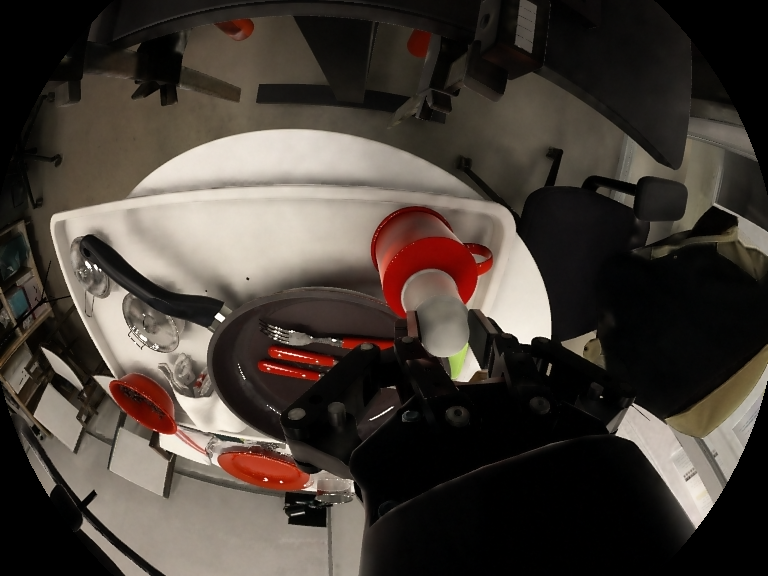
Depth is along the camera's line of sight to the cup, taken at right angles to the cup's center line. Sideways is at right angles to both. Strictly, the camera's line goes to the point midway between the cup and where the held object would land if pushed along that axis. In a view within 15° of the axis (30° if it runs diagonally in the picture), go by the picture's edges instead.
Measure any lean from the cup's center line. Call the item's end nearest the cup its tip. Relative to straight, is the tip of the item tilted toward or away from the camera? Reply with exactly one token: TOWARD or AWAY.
AWAY
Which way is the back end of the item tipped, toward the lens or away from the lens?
Toward the lens
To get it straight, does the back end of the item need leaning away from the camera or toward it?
Away from the camera
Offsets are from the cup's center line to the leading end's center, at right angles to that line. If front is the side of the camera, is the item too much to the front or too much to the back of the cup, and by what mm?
Too much to the back, 6 mm.
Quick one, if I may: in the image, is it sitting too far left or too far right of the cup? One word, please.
left
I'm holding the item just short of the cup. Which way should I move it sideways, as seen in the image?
Right.
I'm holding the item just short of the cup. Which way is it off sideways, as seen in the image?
Left.
